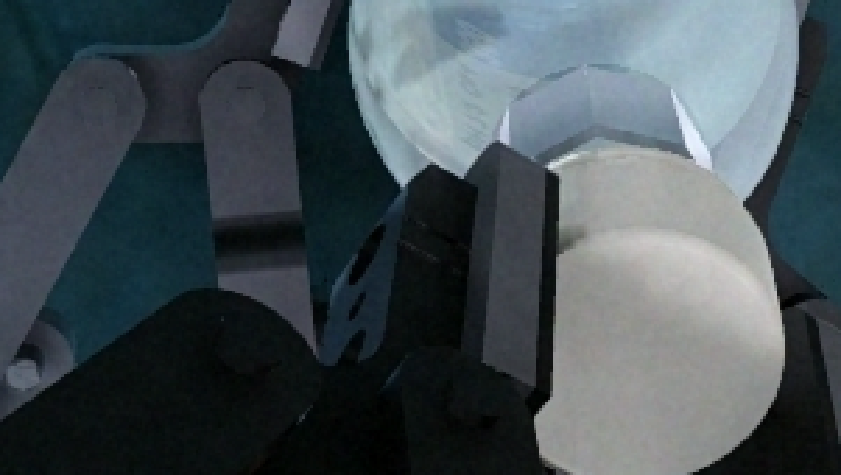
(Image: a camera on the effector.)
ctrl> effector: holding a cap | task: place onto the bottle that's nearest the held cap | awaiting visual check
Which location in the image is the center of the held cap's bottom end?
(621, 271)
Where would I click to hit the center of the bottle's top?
(609, 232)
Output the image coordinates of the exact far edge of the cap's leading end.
(642, 385)
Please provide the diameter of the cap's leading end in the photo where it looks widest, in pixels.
281
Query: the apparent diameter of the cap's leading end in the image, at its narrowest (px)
242
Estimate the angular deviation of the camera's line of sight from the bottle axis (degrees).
29.7
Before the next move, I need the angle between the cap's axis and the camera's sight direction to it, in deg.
30.3
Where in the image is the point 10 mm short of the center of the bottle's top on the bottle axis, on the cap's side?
(617, 279)
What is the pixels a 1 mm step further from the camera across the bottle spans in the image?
8.1
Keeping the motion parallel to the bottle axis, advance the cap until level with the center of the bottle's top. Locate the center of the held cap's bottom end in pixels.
(618, 256)
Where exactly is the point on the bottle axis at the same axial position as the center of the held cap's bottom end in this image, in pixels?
(611, 246)
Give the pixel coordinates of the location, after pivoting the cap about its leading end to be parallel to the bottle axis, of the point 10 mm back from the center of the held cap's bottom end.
(630, 320)
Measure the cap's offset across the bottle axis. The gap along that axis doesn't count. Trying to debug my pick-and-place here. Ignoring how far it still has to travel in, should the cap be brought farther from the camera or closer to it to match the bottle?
Closer
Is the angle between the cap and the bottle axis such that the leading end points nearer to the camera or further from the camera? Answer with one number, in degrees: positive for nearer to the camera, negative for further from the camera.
-0.6
